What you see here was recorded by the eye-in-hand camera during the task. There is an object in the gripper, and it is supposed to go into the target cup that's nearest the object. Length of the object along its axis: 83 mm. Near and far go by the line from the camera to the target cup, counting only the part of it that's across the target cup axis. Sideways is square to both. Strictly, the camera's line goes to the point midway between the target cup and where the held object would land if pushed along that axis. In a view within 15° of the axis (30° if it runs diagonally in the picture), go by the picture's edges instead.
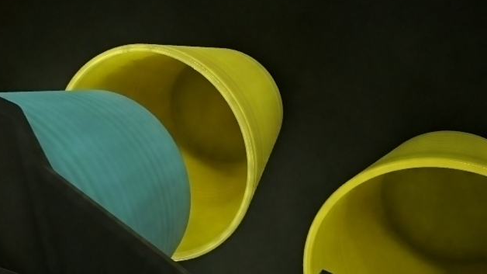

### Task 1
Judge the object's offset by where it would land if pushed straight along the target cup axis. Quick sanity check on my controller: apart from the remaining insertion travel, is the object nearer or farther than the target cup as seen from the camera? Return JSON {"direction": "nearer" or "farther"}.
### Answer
{"direction": "nearer"}

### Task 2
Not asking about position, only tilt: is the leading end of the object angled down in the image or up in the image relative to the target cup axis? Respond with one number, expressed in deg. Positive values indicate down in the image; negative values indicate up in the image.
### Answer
0.9
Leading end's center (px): [105, 182]
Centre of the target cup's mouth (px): [145, 154]
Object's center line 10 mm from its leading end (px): [87, 192]
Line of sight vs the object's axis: 34.9°
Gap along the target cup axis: 40.8 mm
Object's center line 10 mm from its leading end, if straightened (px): [87, 193]
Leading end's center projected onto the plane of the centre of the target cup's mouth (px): [162, 146]
